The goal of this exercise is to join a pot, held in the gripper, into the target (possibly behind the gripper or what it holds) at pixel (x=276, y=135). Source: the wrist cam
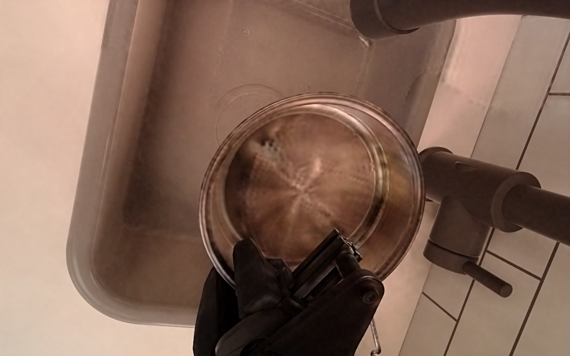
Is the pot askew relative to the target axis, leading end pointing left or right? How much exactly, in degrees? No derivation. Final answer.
5° right
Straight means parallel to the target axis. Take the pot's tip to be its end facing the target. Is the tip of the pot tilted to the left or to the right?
The tip is tilted to the right.
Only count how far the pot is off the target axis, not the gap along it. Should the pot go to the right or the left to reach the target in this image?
The left
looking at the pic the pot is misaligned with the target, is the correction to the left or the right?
to the left
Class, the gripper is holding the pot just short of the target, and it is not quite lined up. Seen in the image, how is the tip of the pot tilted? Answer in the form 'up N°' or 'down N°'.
up 3°
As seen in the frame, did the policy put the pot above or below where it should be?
Below
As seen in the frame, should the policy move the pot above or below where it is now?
Above
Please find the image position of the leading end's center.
(301, 189)
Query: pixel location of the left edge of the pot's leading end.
(214, 194)
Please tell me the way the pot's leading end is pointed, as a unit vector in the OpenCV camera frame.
[-0.20, -0.29, 0.94]
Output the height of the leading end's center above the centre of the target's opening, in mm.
29.1
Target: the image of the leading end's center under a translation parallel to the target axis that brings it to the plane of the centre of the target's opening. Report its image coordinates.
(284, 176)
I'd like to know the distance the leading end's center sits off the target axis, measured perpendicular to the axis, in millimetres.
23.5
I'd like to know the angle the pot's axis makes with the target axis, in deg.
6
